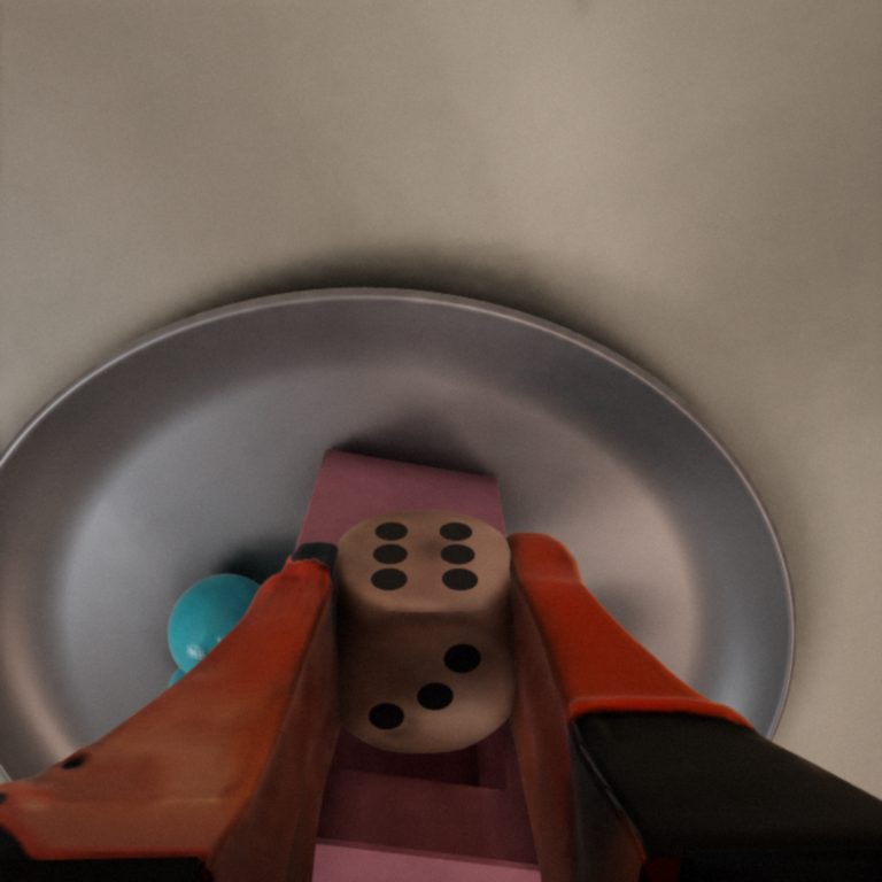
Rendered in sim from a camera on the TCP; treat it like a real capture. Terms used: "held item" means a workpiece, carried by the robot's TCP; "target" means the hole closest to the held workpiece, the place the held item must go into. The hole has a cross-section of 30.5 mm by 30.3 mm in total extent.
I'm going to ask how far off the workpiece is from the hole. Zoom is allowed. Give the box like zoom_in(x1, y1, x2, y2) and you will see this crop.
zoom_in(210, 442, 650, 882)
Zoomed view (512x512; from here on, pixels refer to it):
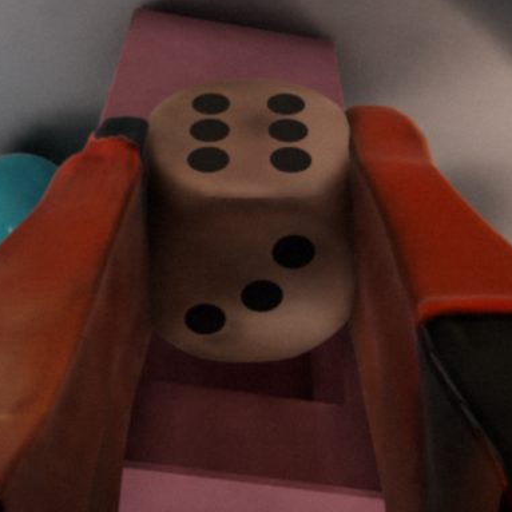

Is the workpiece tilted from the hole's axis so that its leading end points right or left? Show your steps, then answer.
Leading end at (245, 288)
20 mm back along its center line: (248, 181)
If it were straight, that would be at (271, 180)
The difference has a component of 22.7 px left
At about 7.22 px/mm, that's 22.7 / 7.22 = 3.1 mm
Its rear end leans asin(3.1 / 20) = 9° that way, so its leading end points right
=> right

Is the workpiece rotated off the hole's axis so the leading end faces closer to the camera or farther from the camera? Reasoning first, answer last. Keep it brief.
Leading end at (245, 288)
20 mm back along its center line: (248, 181)
If it were straight, that would be at (271, 180)
The difference has a component of 5.3 px closer to the camera
At about 4.33 px/mm, that's 5.3 / 4.33 = 1.2 mm
Its rear end leans asin(1.2 / 20) = 3° that way, so its leading end points farther from the camera
=> farther

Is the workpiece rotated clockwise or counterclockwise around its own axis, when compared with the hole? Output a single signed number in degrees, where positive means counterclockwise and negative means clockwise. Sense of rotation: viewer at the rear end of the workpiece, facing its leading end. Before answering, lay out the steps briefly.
Across its leading end, its midline runs from (152, 289) to (338, 288)
Matched to the hole, that would run from (153, 287) to (338, 290)
So it's rolled about 2° counterclockwise
=> 2

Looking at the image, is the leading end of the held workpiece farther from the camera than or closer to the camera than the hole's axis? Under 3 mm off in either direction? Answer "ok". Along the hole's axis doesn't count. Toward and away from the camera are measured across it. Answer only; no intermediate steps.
ok

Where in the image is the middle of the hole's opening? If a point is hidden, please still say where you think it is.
(239, 307)

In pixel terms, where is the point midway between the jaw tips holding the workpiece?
(248, 166)

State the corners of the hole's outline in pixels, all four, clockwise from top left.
(150, 226), (330, 253), (346, 406), (123, 376)

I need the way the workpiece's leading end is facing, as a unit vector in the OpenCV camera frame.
[-0.03, 0.89, 0.45]

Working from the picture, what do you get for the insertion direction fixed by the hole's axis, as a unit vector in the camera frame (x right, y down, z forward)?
[-0.19, 0.89, 0.41]

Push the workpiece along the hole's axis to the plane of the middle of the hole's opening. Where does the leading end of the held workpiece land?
(241, 309)
